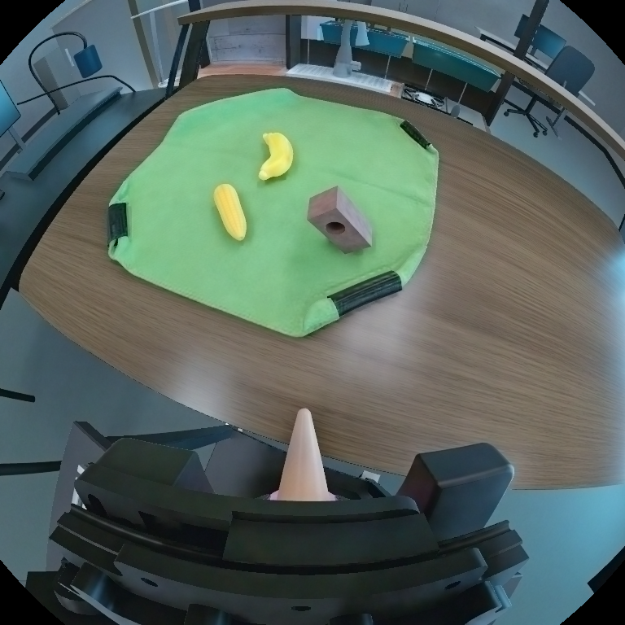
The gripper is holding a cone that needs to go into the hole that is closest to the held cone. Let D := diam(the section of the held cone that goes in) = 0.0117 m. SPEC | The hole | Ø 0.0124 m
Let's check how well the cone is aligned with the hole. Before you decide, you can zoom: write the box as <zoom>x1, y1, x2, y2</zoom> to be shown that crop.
<zoom>180, 140, 530, 490</zoom>
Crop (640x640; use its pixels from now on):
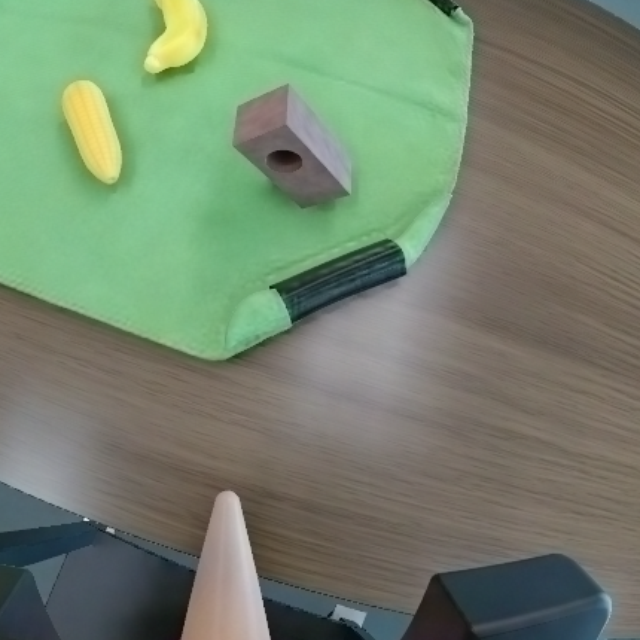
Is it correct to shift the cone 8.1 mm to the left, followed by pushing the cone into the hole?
Not yet. That move goes the wrong way. Tilt the cone's rear end 3.8° to the left and 15.6° toward the viewer, pivoting on its leading end. Shift the cone 8.1 mm to the right. Then guide it straight in.
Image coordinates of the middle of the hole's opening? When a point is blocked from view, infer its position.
[284, 161]
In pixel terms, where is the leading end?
[227, 491]
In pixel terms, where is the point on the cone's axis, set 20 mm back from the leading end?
[226, 561]
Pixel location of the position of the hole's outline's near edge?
[285, 149]
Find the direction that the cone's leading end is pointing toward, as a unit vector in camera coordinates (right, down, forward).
[0.02, -1.00, 0.09]
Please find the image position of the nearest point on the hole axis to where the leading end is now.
[258, 493]
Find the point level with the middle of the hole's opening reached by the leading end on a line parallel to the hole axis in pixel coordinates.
[259, 158]
